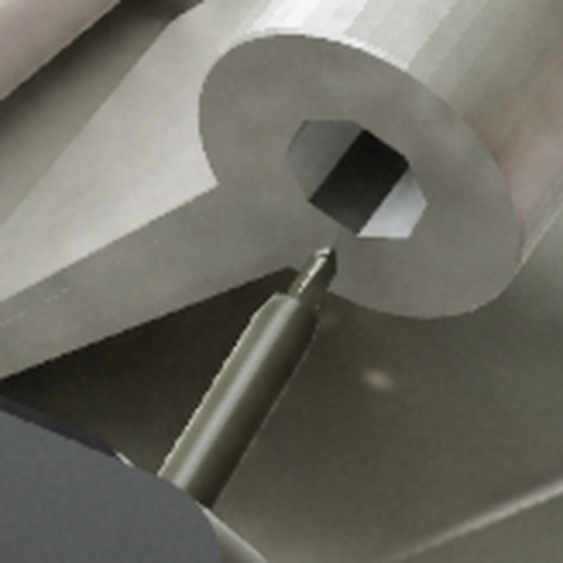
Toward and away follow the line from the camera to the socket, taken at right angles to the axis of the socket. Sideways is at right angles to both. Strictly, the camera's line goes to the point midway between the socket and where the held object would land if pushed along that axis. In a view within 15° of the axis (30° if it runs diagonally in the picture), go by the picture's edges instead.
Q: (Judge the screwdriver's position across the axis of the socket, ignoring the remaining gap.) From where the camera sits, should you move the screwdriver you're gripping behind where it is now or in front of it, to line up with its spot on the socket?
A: In front
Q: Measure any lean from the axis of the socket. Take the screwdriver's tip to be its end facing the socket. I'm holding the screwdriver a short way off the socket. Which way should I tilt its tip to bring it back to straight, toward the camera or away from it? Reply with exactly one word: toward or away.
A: away
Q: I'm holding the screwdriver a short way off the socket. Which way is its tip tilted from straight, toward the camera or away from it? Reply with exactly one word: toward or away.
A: toward
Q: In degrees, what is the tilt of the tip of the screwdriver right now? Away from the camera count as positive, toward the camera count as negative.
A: -12°
